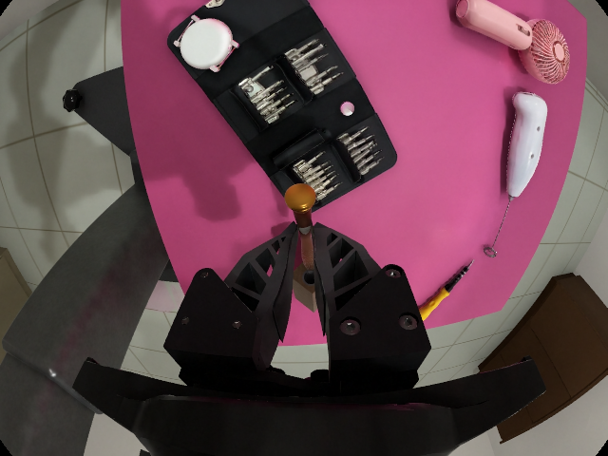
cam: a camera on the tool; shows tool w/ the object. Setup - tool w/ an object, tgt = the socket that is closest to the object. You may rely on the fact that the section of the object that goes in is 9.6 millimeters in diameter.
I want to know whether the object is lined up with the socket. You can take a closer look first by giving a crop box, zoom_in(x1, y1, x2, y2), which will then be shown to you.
zoom_in(270, 220, 370, 320)
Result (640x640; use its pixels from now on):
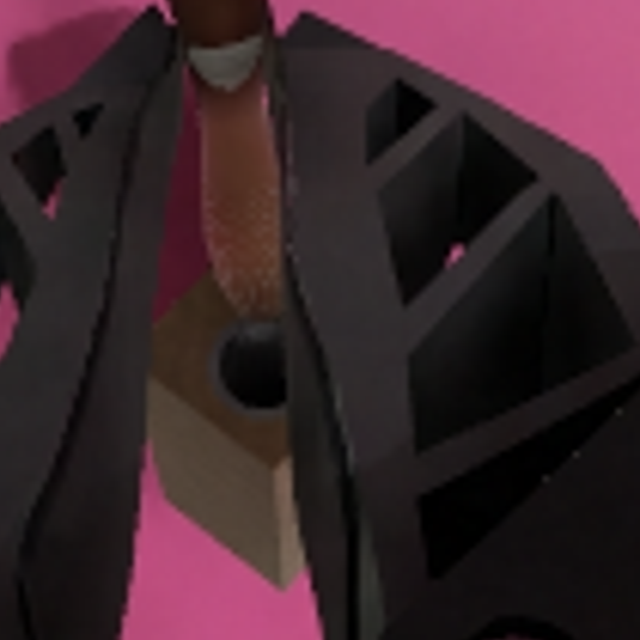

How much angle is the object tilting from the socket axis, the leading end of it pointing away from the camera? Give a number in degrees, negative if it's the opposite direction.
6

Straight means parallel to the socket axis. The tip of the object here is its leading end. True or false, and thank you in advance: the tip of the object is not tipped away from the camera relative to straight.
False

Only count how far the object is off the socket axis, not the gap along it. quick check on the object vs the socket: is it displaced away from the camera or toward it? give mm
away from the camera, 5 mm

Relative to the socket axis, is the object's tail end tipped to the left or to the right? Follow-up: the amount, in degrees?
left, 1 deg

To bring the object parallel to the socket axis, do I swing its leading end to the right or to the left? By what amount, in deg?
left, 1 deg

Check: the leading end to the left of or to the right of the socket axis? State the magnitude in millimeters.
0 mm
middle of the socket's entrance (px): [265, 365]
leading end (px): [259, 300]
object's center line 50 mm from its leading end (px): [232, 124]
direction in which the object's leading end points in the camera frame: [0.07, 0.46, 0.88]
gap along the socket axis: 9 mm
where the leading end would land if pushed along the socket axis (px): [262, 331]
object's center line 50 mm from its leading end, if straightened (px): [242, 77]
